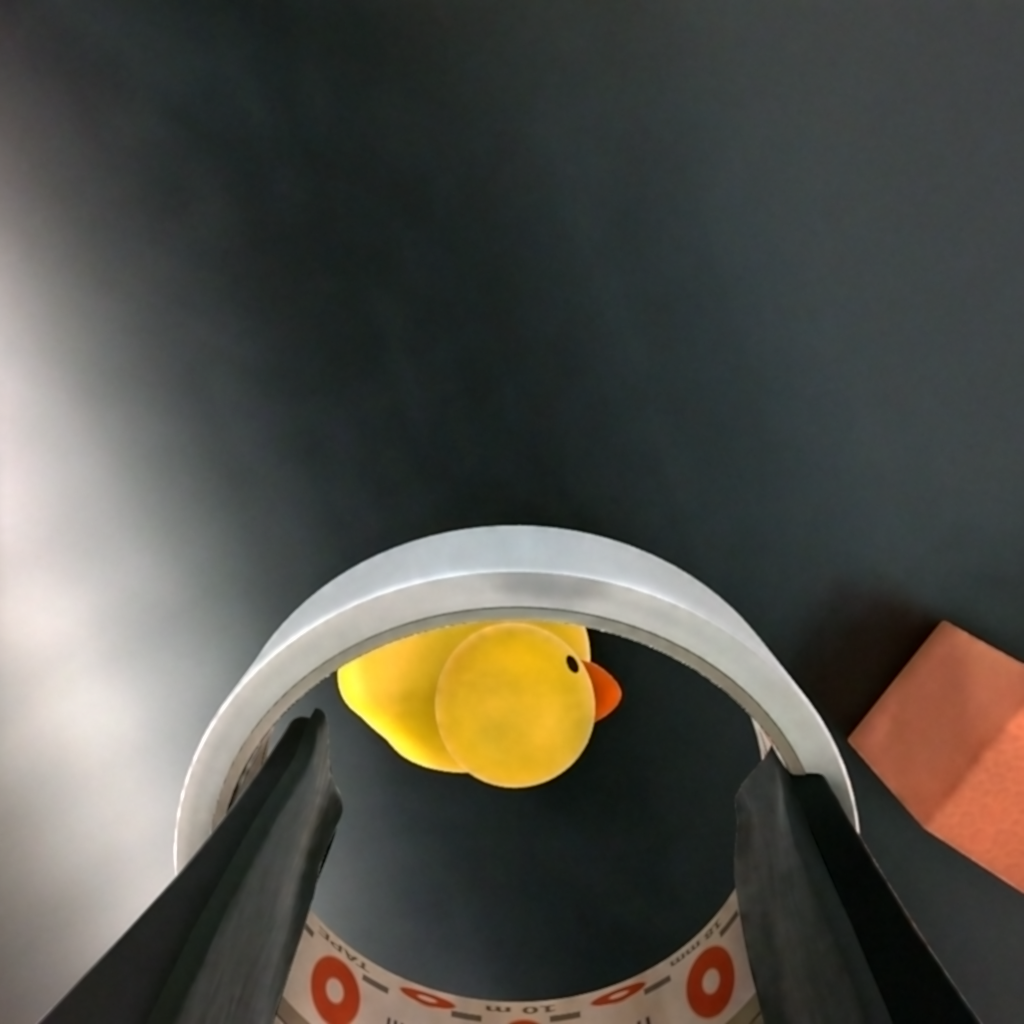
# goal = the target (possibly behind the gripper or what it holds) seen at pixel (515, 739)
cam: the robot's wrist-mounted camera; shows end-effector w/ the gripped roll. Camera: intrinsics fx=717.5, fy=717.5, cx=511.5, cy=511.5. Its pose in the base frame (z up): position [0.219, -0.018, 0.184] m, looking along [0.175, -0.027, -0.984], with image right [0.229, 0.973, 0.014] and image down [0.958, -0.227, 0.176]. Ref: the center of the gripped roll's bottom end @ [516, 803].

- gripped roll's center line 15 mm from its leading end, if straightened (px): [518, 867]
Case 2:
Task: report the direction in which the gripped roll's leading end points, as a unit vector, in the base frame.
[-0.09, 0.03, -1.00]
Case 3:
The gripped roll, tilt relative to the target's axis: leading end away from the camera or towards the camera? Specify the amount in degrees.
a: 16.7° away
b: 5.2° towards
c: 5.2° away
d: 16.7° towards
b
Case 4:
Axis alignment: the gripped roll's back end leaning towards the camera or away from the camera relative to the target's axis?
away
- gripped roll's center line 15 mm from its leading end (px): [518, 876]
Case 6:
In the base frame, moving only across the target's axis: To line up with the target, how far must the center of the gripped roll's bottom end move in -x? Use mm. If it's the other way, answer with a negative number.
6.9
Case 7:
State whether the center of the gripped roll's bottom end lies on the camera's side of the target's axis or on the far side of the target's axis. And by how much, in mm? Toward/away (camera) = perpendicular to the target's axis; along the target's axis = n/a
far side, 7.0 mm
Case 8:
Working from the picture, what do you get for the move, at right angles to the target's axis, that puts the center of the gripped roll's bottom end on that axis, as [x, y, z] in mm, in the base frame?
[-6.9, 1.5, 0.0]
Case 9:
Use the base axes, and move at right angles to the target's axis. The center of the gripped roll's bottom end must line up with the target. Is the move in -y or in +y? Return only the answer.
+y
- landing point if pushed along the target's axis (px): [515, 779]
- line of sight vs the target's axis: 27.8°
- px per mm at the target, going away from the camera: 5.8
